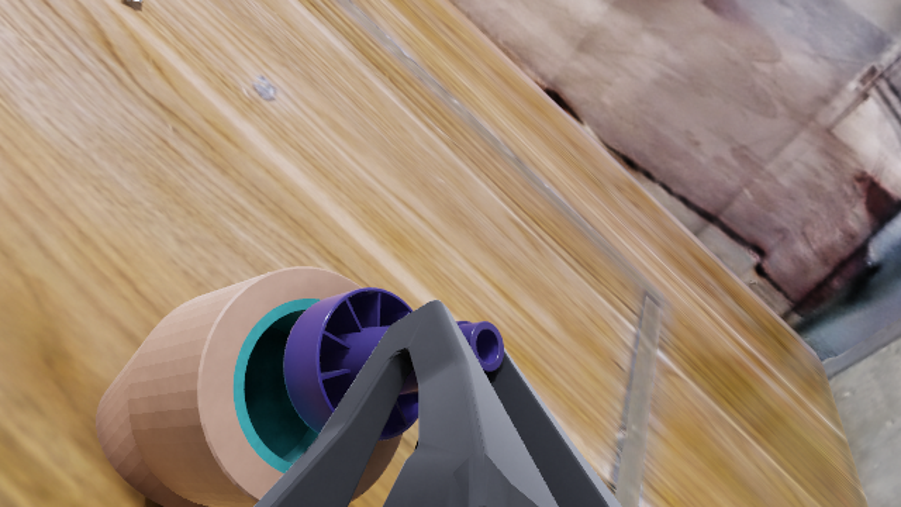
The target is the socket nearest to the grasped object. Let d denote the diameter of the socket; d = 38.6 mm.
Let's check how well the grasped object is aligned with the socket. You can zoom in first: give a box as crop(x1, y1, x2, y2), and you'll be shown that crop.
crop(170, 127, 550, 507)
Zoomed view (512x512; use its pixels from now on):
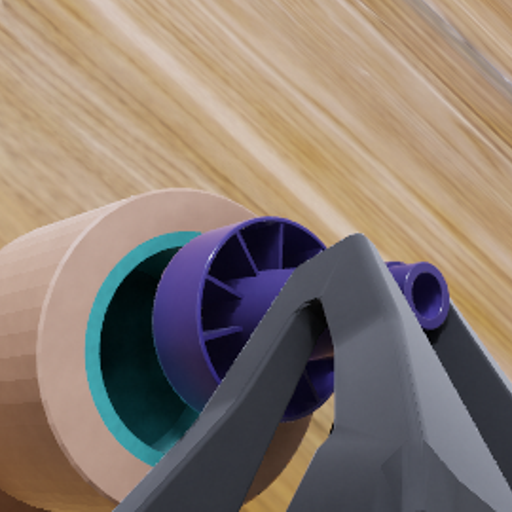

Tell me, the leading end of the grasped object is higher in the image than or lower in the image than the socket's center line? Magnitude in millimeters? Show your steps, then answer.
Leading end at [225, 325], socket at [195, 349]
Gap along the axis ≈ 4.1 mm
Pushed straight in, it lands at [213, 327]
Its miss has a component of 19.8 px up in the image
Scale that way ≈ 5.42 px/mm
Offset = 19.8 / 5.42 = 3.7 mm
=> Higher, 3.7 mm

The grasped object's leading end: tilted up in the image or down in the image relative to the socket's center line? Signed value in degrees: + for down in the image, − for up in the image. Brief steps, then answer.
Leading end at [225, 325]
30 mm back along its center line: [338, 308]
If it were straight, that would be at [328, 310]
The difference has a component of 0.3 px up in the image
At about 6.08 px/mm, that's 0.3 / 6.08 = 0.0 mm
Its rear end leans asin(0.0 / 30) = 0° that way
=> 0

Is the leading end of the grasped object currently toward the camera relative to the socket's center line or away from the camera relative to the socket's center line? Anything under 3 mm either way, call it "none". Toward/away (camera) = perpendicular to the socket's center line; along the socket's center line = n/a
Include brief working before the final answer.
Leading end at [225, 325], socket at [195, 349]
Gap along the axis ≈ 4.1 mm
Pushed straight in, it lands at [213, 327]
Its miss has a component of 20.8 px away from the camera
Scale that way ≈ 4.58 px/mm
Offset = 20.8 / 4.58 = 4.5 mm
=> Away
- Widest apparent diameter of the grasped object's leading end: 187 px
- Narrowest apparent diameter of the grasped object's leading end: 147 px
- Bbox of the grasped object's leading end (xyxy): [147, 233, 295, 420]
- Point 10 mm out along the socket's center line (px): [225, 346]
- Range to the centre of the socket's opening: 20.4 cm
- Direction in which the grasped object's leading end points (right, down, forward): [-0.72, 0.19, 0.67]
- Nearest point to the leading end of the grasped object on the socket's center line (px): [207, 348]
